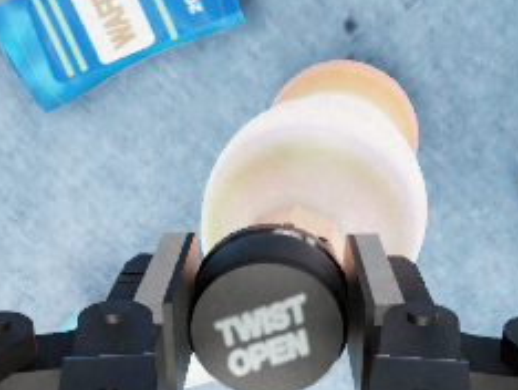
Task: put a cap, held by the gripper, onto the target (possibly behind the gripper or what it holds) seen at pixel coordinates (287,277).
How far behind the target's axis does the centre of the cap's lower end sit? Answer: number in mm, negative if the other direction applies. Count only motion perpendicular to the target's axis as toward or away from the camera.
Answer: -2
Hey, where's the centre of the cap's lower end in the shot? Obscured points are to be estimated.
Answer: (271, 296)
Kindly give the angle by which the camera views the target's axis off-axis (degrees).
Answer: 24
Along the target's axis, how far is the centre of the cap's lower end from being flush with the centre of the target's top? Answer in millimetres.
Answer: 15 mm
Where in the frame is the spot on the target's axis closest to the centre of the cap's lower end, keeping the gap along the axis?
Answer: (278, 305)
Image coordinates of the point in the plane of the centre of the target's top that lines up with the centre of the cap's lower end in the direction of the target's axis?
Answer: (280, 268)
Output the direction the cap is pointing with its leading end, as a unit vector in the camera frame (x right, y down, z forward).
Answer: [0.00, -0.24, 0.97]
